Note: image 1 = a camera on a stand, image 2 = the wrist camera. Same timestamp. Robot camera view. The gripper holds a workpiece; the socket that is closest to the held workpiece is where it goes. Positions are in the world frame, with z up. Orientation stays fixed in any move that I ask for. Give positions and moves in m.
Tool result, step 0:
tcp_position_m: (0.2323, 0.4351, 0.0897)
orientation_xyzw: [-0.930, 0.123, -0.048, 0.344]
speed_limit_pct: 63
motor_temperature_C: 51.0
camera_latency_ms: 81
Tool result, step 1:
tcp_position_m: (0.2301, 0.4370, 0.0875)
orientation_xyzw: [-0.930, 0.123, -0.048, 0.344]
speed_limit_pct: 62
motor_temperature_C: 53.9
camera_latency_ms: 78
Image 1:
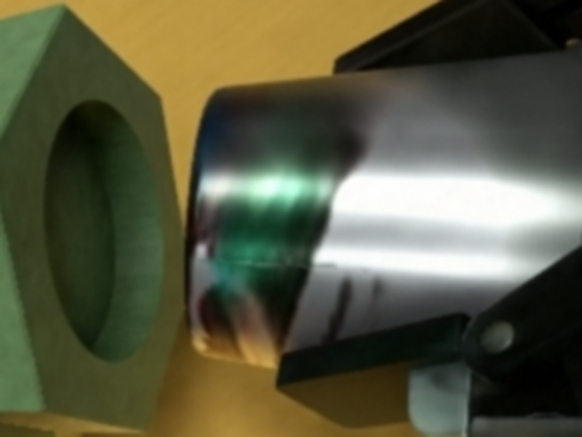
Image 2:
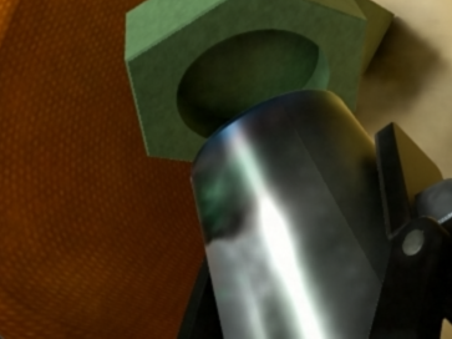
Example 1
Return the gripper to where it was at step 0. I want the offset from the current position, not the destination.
(0.0022, -0.0019, 0.0022)
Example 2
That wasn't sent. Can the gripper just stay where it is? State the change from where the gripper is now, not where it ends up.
(0.0000, 0.0000, 0.0000)
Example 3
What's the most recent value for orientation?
[-0.930, 0.123, -0.048, 0.344]
